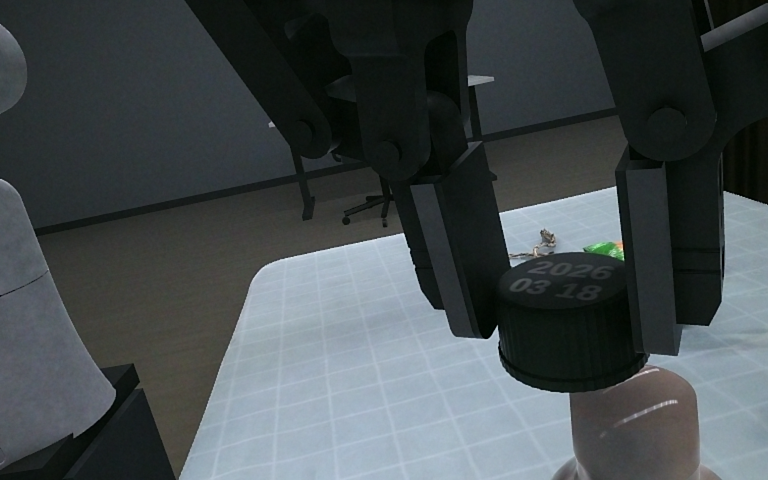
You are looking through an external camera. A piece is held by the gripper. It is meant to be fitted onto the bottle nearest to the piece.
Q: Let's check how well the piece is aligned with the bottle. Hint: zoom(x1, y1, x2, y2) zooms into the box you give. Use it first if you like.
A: zoom(358, 70, 768, 480)
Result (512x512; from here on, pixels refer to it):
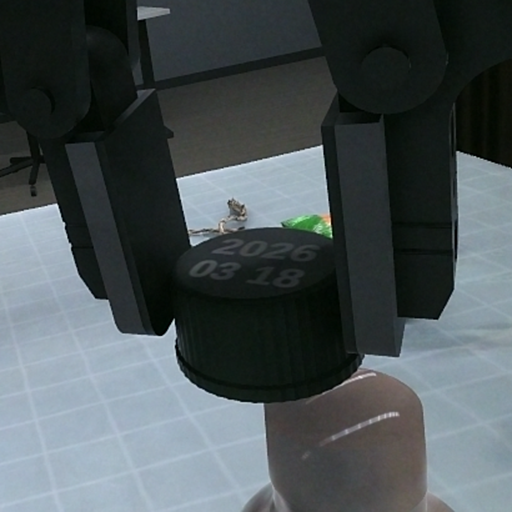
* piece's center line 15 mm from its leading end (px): [256, 270]

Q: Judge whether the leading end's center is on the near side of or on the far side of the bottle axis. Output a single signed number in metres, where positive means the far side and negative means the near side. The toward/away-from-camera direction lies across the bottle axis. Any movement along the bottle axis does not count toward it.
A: 0.000
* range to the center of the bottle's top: 13.9 cm

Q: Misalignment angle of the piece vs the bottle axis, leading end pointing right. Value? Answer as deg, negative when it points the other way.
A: 1

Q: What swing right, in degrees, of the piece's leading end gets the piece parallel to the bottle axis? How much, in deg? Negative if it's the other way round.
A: -1
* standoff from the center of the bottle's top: 0.011 m

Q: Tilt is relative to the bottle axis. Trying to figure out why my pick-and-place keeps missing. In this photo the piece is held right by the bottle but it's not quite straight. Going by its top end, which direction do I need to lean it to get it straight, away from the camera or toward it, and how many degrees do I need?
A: Away from the camera, 3°

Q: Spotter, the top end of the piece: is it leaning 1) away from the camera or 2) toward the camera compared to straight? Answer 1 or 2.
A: 2
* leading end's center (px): [267, 348]
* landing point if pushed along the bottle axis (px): [273, 404]
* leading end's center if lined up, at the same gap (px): [335, 346]
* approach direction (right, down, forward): [0.19, 0.94, 0.29]
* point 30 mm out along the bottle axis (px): [326, 240]
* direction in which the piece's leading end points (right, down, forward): [0.22, 0.91, 0.34]
